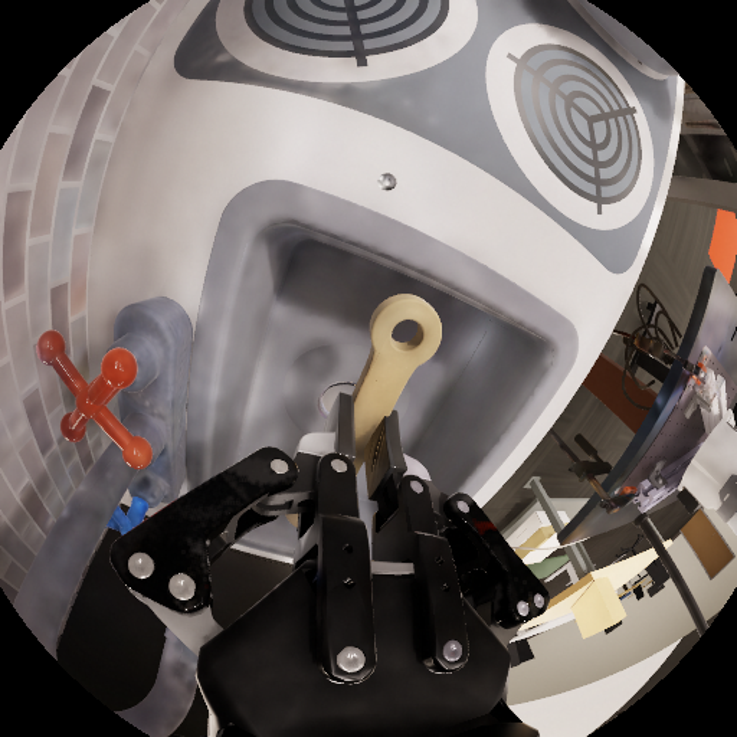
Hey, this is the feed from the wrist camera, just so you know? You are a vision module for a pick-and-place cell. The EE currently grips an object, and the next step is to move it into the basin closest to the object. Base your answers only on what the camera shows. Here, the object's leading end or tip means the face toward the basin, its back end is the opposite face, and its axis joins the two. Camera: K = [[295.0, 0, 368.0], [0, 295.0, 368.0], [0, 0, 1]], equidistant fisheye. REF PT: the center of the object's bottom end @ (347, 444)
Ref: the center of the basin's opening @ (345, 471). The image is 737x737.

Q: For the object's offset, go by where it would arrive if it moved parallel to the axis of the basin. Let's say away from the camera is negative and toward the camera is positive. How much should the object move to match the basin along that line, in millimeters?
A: -24.8 mm
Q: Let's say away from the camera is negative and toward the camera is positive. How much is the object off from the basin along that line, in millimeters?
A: +24.8 mm
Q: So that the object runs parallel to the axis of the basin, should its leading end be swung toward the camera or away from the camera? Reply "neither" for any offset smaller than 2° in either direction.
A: neither
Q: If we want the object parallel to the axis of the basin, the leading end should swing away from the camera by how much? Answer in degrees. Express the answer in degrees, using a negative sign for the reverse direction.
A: 0
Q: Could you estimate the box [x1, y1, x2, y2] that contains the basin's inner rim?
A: [204, 205, 567, 566]
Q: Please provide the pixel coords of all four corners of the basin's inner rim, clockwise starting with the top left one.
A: (257, 205), (567, 349), (386, 566), (204, 526)
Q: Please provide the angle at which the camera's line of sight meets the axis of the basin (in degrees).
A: 47
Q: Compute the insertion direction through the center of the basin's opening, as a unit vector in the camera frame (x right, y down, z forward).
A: [-0.06, -0.46, 0.89]
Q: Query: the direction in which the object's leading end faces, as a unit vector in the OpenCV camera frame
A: [-0.05, -0.45, 0.89]
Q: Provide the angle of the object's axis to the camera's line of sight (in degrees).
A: 42
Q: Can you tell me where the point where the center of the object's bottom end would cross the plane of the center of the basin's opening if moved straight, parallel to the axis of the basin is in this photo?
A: (347, 439)
